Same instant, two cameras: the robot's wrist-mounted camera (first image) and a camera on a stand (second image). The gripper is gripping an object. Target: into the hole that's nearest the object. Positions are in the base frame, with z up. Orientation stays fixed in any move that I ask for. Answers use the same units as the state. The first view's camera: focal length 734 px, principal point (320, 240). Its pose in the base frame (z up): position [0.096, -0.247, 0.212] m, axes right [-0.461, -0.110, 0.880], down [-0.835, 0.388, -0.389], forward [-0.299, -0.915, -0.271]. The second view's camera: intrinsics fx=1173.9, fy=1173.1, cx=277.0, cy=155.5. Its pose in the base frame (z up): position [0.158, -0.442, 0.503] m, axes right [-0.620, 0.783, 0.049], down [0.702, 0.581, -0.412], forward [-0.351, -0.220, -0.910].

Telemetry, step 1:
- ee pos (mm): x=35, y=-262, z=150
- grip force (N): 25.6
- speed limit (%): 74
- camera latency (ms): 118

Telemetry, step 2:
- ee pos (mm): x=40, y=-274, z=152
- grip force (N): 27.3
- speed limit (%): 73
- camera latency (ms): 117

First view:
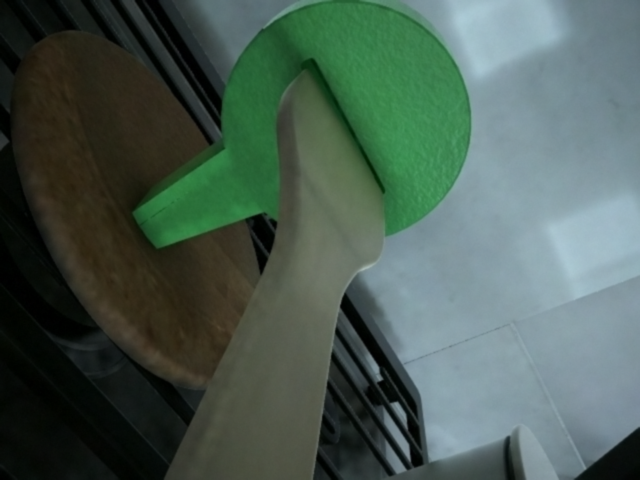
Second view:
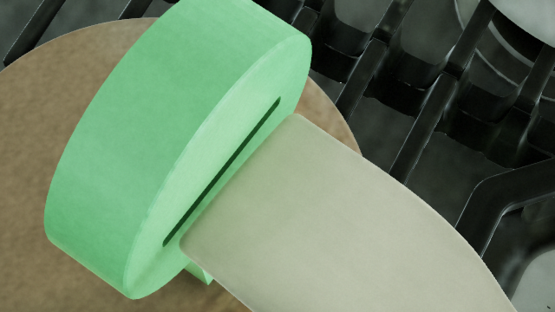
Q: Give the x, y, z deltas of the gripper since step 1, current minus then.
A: x=5, y=-12, z=2
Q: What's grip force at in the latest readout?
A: 27.3 N
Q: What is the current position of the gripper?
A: x=40, y=-274, z=152
